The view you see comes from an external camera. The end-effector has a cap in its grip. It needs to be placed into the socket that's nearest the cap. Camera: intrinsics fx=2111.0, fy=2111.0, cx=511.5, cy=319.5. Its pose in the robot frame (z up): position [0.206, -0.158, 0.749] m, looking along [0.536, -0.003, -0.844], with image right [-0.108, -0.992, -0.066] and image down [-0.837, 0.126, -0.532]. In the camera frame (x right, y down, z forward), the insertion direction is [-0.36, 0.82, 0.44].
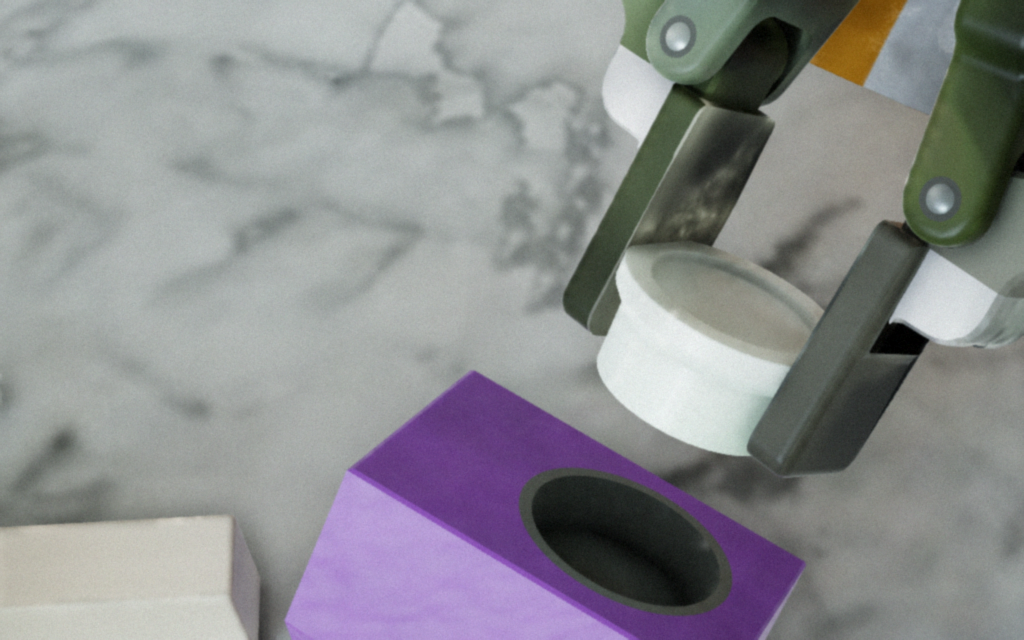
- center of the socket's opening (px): [626, 538]
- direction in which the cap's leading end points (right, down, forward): [-0.37, 0.84, 0.41]

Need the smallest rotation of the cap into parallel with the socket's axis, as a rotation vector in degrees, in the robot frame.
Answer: [-1, -2, -1]
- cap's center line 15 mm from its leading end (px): [730, 311]
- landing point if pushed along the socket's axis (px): [628, 519]

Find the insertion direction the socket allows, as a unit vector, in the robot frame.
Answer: [-0.41, 0.46, -0.79]
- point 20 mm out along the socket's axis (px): [680, 430]

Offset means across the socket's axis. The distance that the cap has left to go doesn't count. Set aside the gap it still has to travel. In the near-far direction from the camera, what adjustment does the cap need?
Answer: Move it nearer the camera.
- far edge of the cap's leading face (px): [705, 363]
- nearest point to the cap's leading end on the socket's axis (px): [687, 416]

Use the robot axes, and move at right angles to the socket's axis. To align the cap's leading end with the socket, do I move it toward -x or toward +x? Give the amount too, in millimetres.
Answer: -x, 4.6 mm

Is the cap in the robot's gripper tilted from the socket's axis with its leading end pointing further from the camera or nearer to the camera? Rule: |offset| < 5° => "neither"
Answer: neither

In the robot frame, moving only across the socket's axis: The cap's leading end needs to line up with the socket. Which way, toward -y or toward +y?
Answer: +y
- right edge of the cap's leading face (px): [778, 442]
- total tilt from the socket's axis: 2.2°
